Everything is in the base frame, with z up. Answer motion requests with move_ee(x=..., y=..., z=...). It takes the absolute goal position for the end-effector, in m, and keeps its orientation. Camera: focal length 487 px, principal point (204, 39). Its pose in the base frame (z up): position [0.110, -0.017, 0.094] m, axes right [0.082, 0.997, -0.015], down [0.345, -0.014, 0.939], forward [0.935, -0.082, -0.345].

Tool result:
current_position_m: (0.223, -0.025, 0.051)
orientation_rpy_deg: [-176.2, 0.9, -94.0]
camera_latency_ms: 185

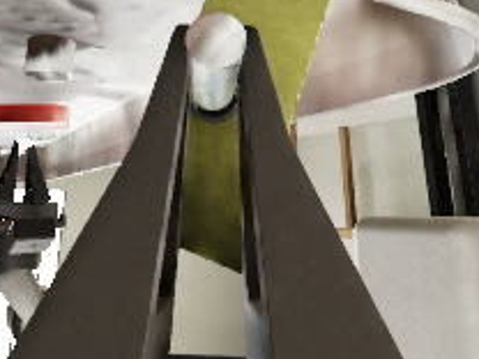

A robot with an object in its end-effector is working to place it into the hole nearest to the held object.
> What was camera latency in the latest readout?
185 ms

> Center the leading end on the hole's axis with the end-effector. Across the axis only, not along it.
move_ee(x=0.223, y=-0.025, z=0.051)
